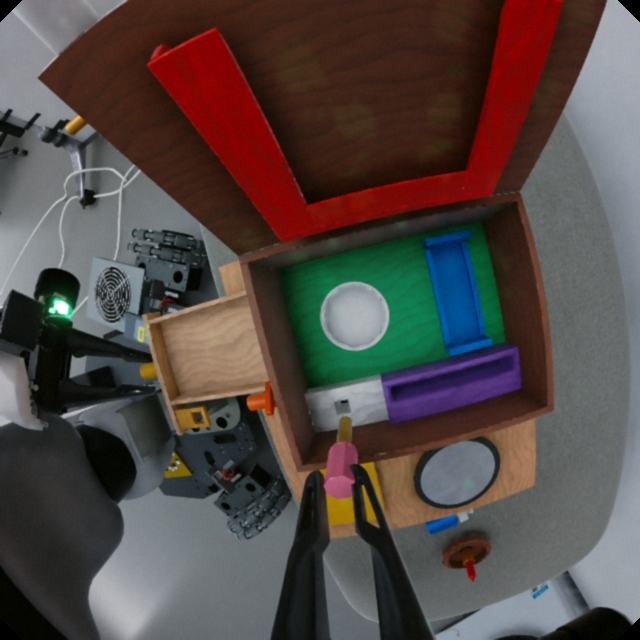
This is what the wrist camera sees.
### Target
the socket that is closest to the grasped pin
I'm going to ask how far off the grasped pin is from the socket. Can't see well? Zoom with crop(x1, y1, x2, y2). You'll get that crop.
crop(300, 360, 400, 460)
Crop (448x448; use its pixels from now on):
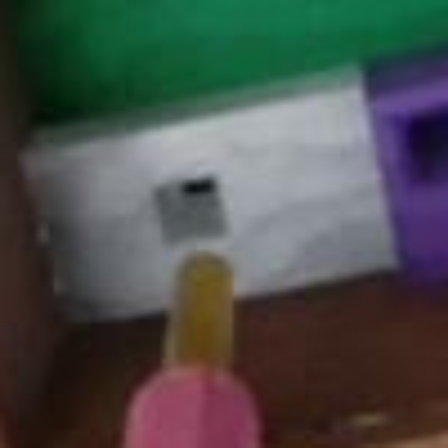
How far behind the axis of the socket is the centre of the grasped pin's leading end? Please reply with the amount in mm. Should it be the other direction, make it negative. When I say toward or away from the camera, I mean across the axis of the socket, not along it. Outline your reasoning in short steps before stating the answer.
Leading end at (205, 262), socket at (194, 212)
Gap along the axis ≈ 20.0 mm
Pushed straight in, it lands at (215, 198)
Its miss has a component of 18.2 px toward the viewer
Scale that way ≈ 7.29 px/mm
Offset = 18.2 / 7.29 = 2.5 mm
Final answer: -2.5
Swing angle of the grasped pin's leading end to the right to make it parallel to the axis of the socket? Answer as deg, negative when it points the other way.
3
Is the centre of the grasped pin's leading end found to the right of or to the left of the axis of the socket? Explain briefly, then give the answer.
Leading end at (205, 262), socket at (194, 212)
Gap along the axis ≈ 20.0 mm
Pushed straight in, it lands at (215, 198)
Its miss has a component of 18.6 px to the right
Scale that way ≈ 7.94 px/mm
Offset = 18.6 / 7.94 = 2.3 mm
Final answer: right
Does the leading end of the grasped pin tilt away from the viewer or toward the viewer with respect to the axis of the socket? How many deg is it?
5 degrees toward
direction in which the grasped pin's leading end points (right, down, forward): [0.11, -0.19, 0.98]
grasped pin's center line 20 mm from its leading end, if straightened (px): (191, 344)
